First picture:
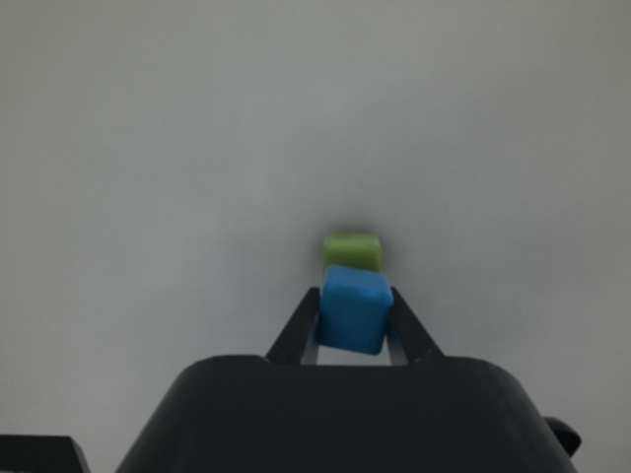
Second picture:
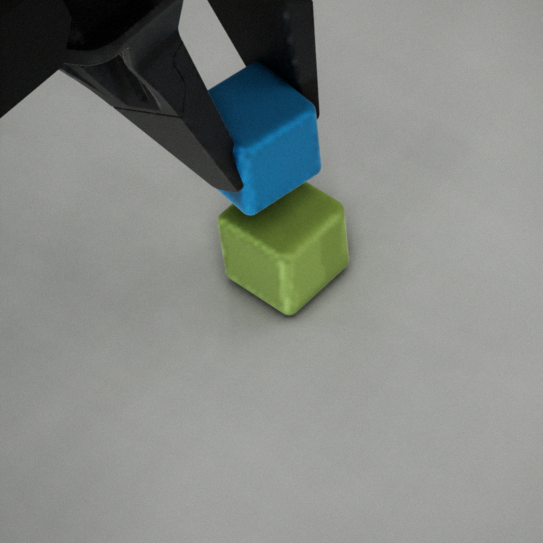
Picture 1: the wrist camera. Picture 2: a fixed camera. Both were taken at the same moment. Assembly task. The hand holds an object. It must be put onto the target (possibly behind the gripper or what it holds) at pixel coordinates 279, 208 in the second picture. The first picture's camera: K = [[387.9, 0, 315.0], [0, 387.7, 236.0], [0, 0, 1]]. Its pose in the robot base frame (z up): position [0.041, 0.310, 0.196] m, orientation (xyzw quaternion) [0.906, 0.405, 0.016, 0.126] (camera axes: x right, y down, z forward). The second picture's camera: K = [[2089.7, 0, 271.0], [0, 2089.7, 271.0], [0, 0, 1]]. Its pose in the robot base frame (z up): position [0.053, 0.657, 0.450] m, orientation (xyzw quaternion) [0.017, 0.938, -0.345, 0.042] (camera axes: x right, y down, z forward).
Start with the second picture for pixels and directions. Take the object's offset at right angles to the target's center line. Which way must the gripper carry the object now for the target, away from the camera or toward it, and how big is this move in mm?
Toward the camera, 4.6 mm.
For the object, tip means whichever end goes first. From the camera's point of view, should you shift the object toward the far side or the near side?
The near side
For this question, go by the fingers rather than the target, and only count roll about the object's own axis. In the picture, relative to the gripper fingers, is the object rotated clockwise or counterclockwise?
It's rotated clockwise.
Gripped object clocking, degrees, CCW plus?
-12°
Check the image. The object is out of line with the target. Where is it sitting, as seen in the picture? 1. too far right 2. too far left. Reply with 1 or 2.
2
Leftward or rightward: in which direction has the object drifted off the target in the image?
Leftward
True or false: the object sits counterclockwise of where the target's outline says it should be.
False.
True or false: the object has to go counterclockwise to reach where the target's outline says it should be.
True.
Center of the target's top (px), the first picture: [351, 273]
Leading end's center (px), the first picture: [351, 295]
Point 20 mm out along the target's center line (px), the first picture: [352, 289]
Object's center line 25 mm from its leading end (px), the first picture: [352, 321]
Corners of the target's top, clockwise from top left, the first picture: [324, 246], [380, 247], [378, 299], [323, 297]
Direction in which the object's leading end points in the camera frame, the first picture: [0.08, -0.24, 0.97]
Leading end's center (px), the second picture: [258, 172]
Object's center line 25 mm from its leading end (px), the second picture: [249, 107]
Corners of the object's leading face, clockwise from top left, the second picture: [193, 171], [266, 125], [324, 173], [249, 221]
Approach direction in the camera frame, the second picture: [0.09, 0.65, 0.76]
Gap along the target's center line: 10.6 mm
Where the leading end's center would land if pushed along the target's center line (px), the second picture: [262, 198]
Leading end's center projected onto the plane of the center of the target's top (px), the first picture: [351, 286]
